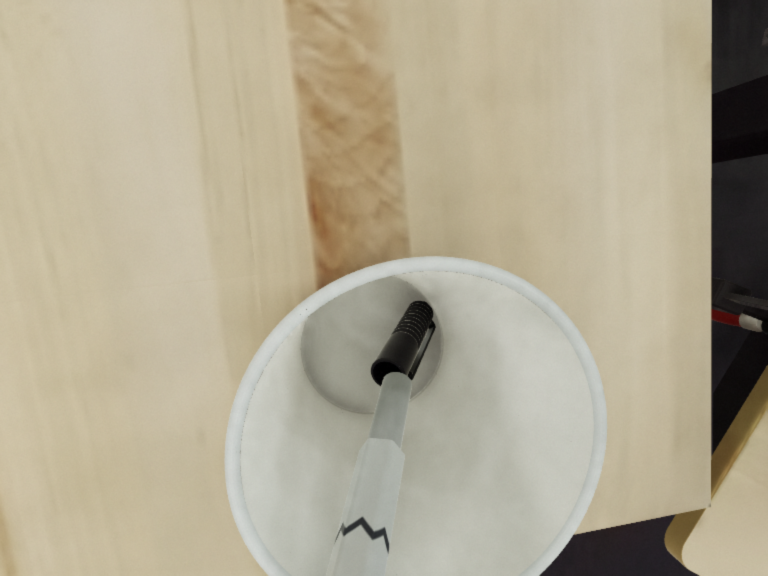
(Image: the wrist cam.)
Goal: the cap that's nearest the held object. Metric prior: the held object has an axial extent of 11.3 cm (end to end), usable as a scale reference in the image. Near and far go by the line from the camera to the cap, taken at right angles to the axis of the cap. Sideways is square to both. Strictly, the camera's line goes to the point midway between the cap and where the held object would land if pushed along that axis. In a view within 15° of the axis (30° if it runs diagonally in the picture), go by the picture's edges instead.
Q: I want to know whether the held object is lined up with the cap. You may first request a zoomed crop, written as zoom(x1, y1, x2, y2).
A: zoom(280, 280, 480, 480)
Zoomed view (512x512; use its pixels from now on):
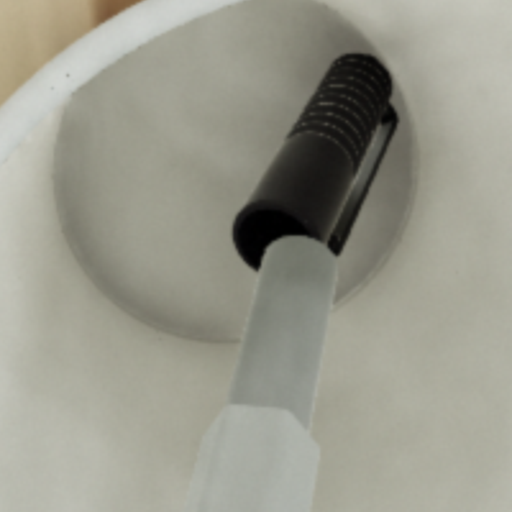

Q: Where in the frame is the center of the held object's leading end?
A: (300, 265)

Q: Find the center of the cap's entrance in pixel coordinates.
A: (275, 242)

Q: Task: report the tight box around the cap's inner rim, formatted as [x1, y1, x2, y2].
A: [238, 208, 313, 274]

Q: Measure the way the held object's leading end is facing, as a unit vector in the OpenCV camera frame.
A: [0.17, -0.48, 0.86]

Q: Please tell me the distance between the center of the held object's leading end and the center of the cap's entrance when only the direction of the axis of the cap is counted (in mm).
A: 12.5

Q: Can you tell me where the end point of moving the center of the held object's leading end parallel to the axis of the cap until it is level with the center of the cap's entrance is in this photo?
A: (328, 207)

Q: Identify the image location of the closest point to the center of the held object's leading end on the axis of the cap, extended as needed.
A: (244, 301)

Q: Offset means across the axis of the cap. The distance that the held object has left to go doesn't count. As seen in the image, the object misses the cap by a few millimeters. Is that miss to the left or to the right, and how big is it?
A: To the right, 4.0 mm

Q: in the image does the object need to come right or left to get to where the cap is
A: left

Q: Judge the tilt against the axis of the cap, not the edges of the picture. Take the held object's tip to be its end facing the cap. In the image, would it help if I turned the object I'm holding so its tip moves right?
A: Yes

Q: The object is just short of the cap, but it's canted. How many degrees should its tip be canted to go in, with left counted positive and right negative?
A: -9°

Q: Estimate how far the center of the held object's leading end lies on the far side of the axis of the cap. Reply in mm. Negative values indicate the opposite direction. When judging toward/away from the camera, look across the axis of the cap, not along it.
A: -9.1

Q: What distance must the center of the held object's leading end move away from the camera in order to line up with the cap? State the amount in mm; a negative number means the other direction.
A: 9.1
